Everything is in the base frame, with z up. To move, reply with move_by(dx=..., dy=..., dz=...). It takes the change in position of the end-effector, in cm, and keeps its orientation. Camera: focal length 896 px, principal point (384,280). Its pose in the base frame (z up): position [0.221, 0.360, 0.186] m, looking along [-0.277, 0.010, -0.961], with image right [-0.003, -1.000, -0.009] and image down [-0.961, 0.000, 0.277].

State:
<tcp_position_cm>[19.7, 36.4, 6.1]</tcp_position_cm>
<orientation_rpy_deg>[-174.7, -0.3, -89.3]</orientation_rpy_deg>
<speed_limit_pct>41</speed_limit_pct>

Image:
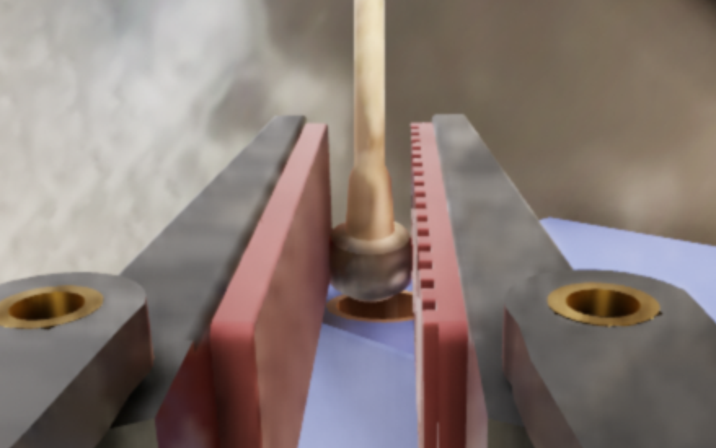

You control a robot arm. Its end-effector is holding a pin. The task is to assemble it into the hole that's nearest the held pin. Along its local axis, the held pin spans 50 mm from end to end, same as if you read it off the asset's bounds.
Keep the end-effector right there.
move_by(dx=0.0, dy=0.0, dz=0.0)

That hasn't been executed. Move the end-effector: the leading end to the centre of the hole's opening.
move_by(dx=-0.2, dy=-0.2, dz=0.0)
